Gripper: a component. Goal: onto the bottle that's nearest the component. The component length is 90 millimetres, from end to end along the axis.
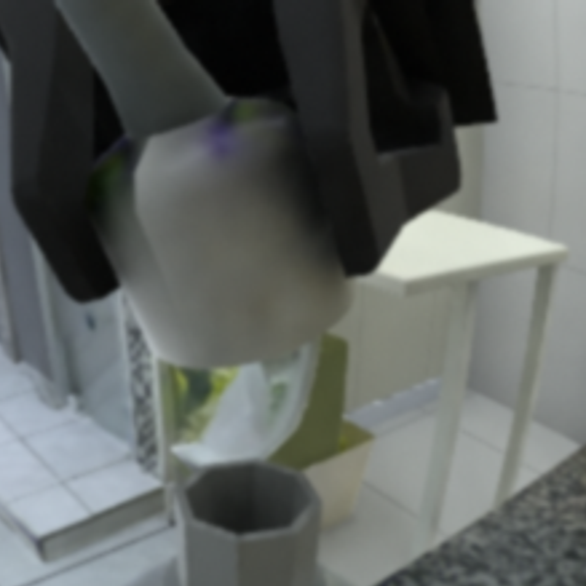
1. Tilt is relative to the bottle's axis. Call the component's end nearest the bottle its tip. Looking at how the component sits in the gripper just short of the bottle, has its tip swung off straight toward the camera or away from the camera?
Its tip has swung 10° away from the camera.
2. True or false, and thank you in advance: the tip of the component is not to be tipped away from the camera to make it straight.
True
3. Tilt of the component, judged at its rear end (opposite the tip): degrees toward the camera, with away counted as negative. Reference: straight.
10°
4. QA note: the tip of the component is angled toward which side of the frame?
Right
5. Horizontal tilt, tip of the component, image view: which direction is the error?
Right
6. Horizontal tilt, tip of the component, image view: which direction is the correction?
Left
